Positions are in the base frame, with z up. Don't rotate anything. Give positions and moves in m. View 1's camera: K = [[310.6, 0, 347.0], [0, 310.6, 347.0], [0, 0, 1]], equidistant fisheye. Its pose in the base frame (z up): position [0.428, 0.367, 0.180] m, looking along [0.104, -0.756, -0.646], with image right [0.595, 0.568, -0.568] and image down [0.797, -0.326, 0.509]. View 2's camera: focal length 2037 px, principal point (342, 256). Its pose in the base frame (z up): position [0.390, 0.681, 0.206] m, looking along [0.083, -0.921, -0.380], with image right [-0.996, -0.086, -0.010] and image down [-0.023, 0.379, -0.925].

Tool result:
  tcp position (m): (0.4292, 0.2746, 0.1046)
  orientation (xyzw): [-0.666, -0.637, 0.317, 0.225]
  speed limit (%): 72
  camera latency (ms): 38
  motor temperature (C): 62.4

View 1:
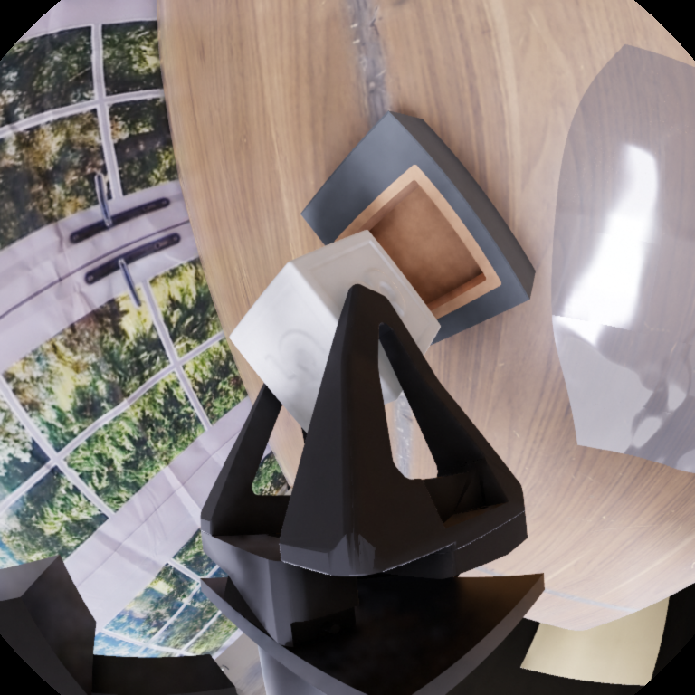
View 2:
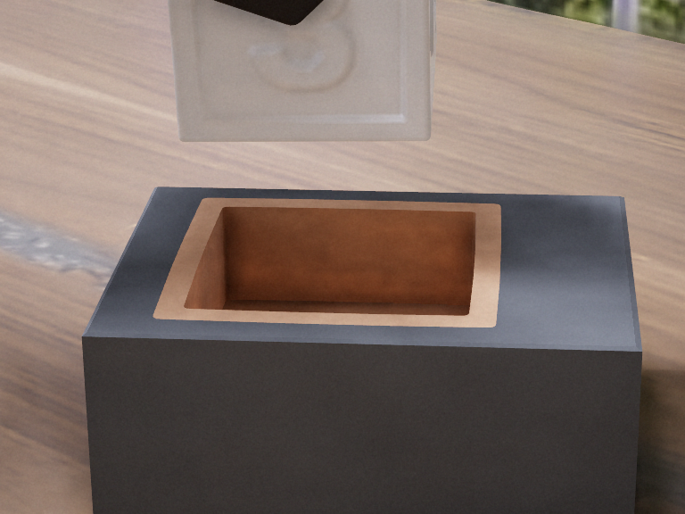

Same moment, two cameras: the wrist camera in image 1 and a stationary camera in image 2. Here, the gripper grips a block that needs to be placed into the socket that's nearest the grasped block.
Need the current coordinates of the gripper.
(0.4292, 0.2746, 0.1046)
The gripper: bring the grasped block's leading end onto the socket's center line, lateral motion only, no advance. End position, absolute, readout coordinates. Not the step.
(0.4231, 0.2895, 0.1046)
